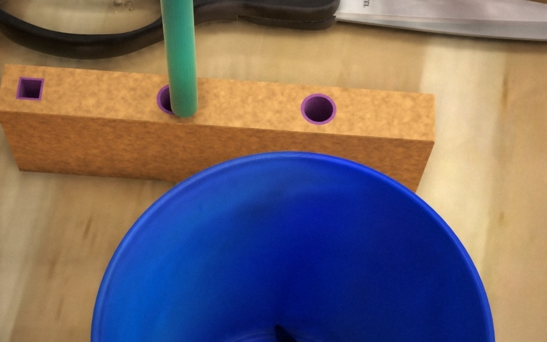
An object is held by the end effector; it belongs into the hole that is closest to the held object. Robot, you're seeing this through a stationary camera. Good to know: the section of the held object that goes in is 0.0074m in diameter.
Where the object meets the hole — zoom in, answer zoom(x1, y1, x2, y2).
zoom(130, 70, 230, 170)
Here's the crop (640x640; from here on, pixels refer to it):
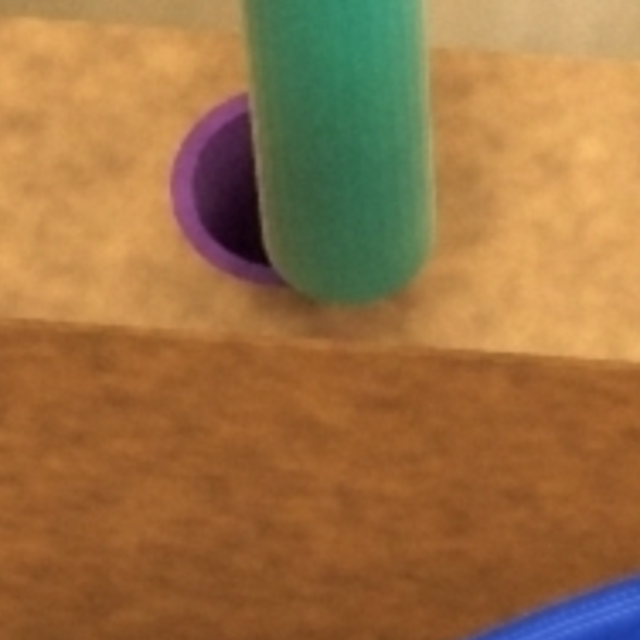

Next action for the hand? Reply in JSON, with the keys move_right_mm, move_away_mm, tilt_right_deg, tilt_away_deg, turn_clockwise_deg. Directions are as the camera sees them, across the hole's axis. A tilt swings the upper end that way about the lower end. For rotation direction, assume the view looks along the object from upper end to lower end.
{"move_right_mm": -2.6, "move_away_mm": 4.6, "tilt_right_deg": 0, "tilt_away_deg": 0, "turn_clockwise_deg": 0}
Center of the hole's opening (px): [284, 185]
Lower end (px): [350, 245]
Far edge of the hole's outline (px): [278, 103]
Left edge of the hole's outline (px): [191, 192]
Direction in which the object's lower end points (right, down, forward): [-0.04, 0.41, 0.91]

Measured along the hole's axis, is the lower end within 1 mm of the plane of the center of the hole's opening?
No
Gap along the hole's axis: 2.7 mm
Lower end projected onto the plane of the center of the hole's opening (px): [352, 275]
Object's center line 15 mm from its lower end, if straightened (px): [338, 71]
